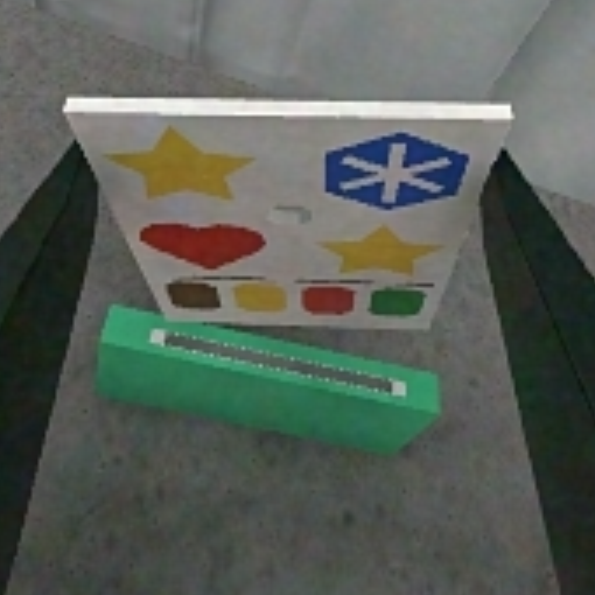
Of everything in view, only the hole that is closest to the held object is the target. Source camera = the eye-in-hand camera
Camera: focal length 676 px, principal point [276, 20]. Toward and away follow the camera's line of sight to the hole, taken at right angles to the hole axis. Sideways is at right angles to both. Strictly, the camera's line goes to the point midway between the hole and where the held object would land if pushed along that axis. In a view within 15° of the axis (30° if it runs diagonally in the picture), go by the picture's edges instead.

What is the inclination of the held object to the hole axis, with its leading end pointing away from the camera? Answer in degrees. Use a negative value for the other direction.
12

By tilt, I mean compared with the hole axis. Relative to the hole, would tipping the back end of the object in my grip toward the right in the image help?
Yes

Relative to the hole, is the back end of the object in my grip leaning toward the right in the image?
No

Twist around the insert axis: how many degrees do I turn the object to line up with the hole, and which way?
5°, clockwise

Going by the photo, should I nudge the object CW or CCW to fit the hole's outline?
Nudge it 5° CW.
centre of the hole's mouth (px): [279, 362]
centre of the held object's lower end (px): [295, 320]
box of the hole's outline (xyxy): [163, 332, 392, 393]
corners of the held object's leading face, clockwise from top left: [168, 310], [426, 319], [427, 330], [167, 321]
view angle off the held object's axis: 18°
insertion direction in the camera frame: [-0.21, 0.71, 0.67]
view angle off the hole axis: 23°

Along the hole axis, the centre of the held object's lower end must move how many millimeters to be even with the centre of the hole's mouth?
Can't tell exactly from this far: probably 11 to 36 mm. A closer look would settle it.
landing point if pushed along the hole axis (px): [271, 363]
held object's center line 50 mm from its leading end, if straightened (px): [346, 229]
